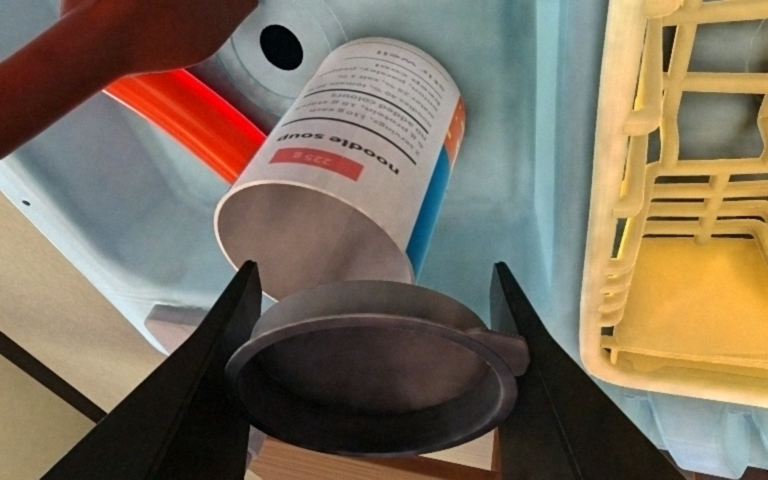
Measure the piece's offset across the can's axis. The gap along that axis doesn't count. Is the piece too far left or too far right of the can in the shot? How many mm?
Right, 24.6 mm
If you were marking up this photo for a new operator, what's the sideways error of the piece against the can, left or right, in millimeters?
Right, 24.6 mm
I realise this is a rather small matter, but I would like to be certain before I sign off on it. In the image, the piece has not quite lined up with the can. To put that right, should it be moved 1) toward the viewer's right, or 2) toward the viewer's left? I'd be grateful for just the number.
2
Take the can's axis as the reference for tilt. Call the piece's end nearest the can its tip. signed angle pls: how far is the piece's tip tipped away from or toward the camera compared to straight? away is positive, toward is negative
+7°
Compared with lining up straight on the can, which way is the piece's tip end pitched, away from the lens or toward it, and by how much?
Away from the lens, 7°
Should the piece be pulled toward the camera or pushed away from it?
pushed
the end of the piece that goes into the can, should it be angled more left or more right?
right
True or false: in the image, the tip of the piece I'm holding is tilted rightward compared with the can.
False
